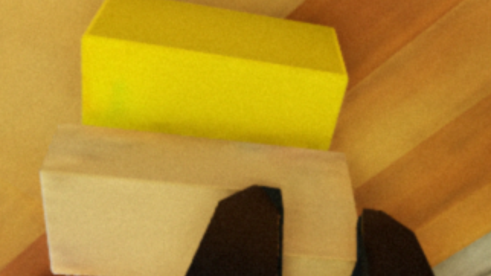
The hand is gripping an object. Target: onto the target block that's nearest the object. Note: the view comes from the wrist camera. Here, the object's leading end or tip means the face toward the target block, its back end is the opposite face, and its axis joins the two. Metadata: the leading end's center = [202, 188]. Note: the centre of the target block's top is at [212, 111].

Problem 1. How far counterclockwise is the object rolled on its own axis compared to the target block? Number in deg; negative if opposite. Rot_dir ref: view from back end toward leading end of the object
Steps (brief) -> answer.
Across its leading end, its midline runs from [64, 175] to [330, 200]
Matched to the target block, that would run from [64, 173] to [330, 202]
So it's rolled about 1° counterclockwise
Final answer: 1

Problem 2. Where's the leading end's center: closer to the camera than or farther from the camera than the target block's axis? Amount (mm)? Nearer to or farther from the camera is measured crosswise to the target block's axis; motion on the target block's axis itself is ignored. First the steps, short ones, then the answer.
Leading end at [202, 188], target block at [212, 111]
Gap along the axis ≈ 18.4 mm
Pushed straight on, it lands at [208, 140]
Its miss has a component of 29.0 px farther from the camera
Scale that way ≈ 3.51 px/mm
Offset = 29.0 / 3.51 = 8.3 mm
Final answer: farther, 8.3 mm

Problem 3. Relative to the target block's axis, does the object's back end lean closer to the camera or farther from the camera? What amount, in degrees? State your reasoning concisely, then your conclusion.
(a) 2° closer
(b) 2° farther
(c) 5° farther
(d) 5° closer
Leading end at [202, 188]
10 mm back along its center line: [198, 222]
If it were straight, that would be at [198, 219]
The difference has a component of 3.1 px farther from the camera
At about 3.7 px/mm, that's 3.1 / 3.7 = 0.8 mm
Its back end leans asin(0.8 / 10) = 5° that way, so its leading end points closer to the camera
Final answer: c

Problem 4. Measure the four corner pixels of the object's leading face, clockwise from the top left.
[59, 120], [345, 151], [317, 242], [68, 222]

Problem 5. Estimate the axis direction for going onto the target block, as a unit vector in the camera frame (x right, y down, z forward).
[-0.05, -0.56, 0.83]

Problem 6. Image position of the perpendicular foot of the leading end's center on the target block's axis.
[206, 157]
